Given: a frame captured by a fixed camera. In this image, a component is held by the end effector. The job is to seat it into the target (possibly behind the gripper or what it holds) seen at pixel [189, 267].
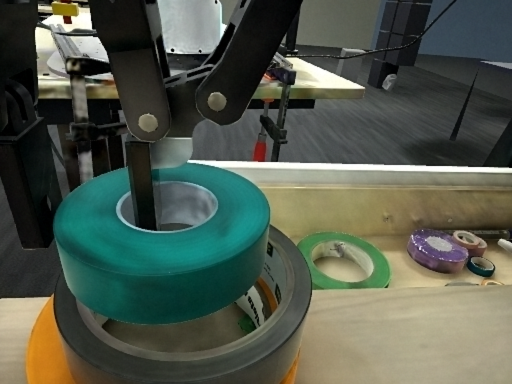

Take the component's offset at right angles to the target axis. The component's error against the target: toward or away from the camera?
Away
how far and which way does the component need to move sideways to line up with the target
7 mm right
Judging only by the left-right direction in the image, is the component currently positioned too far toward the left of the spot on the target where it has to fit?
Yes
